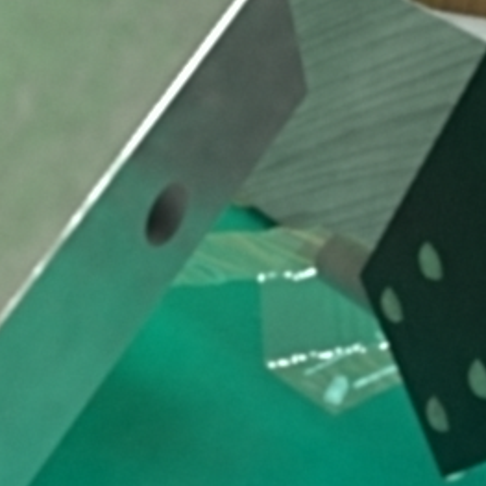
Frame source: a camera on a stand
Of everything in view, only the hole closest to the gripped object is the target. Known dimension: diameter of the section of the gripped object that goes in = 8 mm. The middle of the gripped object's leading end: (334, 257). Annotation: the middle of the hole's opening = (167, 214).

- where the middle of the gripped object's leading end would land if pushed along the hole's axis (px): (182, 180)
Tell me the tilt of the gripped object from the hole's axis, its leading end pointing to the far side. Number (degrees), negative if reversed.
22.6
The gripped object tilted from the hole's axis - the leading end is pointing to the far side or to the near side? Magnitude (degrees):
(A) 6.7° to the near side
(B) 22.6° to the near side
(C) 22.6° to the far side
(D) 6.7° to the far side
C
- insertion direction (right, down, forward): [-0.84, -0.48, 0.26]
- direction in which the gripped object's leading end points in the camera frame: [-0.62, -0.52, 0.59]
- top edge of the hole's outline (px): (182, 182)
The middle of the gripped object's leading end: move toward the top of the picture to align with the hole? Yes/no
no
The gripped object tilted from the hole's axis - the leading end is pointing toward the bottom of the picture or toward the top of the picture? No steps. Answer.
up
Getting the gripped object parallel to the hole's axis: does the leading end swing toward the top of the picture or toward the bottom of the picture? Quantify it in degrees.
down, 5.2°
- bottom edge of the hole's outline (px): (152, 246)
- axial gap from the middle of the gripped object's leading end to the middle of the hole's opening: 27 mm
